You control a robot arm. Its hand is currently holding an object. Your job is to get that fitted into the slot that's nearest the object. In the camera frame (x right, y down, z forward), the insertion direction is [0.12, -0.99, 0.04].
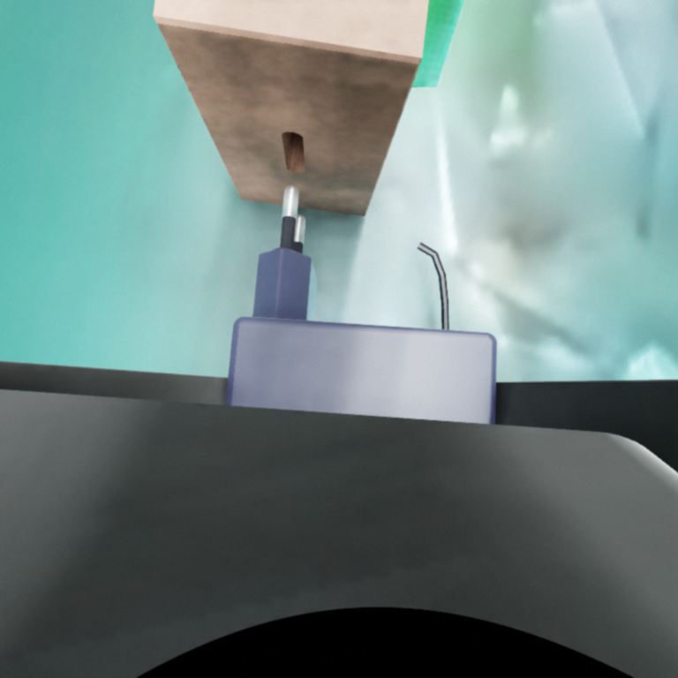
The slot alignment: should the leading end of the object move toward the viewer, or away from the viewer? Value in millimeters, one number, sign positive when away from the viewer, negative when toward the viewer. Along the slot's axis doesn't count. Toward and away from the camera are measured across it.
-4.0
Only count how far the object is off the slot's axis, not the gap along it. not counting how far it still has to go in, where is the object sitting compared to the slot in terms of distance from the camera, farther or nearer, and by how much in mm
farther, 4.0 mm
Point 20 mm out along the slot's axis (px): [285, 225]
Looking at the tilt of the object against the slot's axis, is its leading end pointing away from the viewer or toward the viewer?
Away
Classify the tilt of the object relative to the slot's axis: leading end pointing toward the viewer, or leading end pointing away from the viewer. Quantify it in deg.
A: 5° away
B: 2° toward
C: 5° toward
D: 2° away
A
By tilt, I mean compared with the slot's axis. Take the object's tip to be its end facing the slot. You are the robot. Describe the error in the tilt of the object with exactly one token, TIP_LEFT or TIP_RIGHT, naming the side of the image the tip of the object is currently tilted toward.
TIP_LEFT
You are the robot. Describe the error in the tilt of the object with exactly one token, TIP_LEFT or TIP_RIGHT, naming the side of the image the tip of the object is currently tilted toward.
TIP_LEFT
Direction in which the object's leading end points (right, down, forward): [0.07, -0.99, 0.12]
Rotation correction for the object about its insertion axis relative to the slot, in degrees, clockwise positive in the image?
+5
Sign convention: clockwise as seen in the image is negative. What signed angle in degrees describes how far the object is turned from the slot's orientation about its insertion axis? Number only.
5
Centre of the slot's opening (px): [294, 154]
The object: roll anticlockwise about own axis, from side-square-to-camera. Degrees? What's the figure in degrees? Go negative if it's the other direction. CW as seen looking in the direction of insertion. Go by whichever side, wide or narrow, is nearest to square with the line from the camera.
9
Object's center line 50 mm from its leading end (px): [280, 377]
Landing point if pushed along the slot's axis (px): [301, 162]
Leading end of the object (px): [296, 201]
